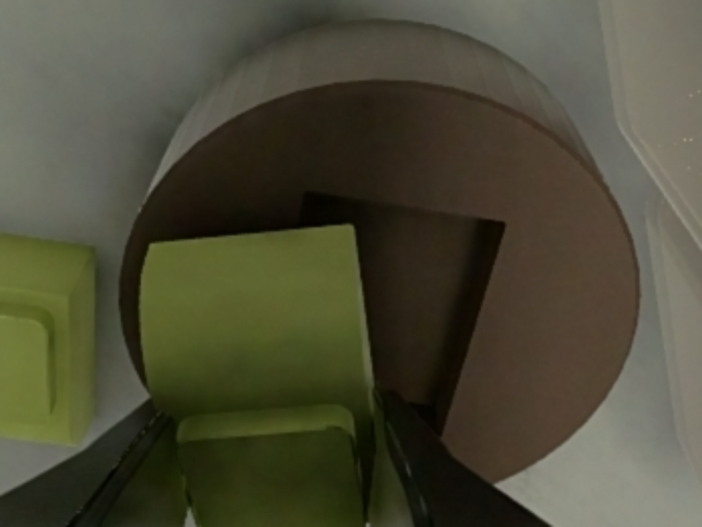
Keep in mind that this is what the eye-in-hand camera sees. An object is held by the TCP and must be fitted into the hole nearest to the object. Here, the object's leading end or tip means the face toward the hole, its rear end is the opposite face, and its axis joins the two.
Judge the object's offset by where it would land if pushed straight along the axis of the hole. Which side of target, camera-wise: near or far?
Far.

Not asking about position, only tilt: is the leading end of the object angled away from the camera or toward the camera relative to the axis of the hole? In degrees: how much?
4° toward

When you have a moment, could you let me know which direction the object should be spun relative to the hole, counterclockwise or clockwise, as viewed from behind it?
Clockwise

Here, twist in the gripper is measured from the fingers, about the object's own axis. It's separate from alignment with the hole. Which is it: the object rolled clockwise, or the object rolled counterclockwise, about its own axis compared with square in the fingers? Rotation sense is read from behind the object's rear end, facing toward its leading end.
Counterclockwise

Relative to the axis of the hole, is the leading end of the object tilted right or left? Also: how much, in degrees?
1° left

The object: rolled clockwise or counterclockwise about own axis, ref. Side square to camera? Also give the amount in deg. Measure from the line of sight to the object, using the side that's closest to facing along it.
13° counterclockwise
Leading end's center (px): (275,348)
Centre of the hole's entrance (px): (377,329)
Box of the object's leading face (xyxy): [148, 222, 380, 450]
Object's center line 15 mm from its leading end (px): (269,413)
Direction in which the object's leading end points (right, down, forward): [0.00, -0.60, 0.80]
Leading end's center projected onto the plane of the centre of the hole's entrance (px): (277,335)
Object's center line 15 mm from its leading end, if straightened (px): (267,407)
